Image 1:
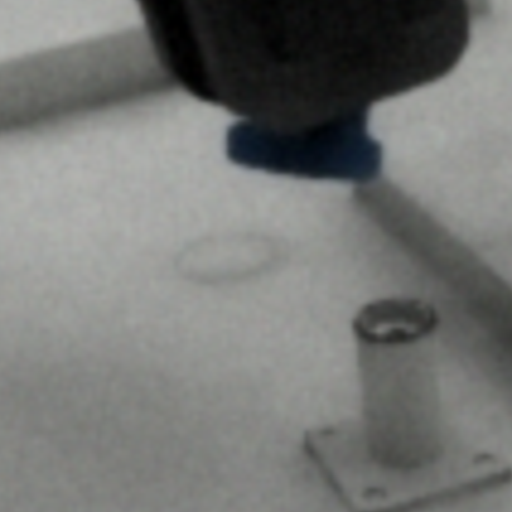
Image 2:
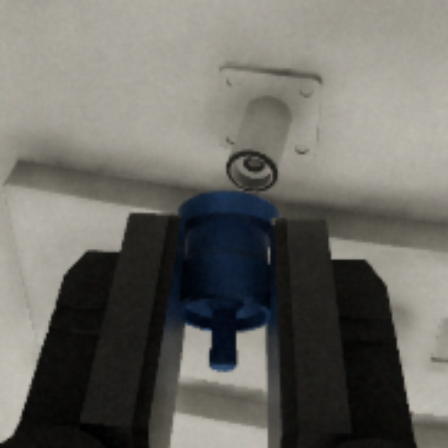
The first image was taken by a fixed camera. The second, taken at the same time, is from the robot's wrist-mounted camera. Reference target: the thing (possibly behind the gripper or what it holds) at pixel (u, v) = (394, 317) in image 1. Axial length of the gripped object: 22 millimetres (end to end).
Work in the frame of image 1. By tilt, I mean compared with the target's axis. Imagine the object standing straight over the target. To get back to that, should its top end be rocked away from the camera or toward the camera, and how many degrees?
Toward the camera, 16 degrees.

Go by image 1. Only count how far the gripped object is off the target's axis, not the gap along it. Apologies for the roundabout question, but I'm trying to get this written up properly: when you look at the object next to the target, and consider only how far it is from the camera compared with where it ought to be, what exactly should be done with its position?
Move it farther from the camera

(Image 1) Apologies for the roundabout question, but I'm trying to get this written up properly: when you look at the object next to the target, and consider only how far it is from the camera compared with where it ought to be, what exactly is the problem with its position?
It's too close to the camera

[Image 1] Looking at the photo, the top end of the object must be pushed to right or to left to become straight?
left

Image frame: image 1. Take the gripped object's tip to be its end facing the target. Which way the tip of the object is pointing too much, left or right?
It points too much to the left.

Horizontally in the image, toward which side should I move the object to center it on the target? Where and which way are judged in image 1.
The right.
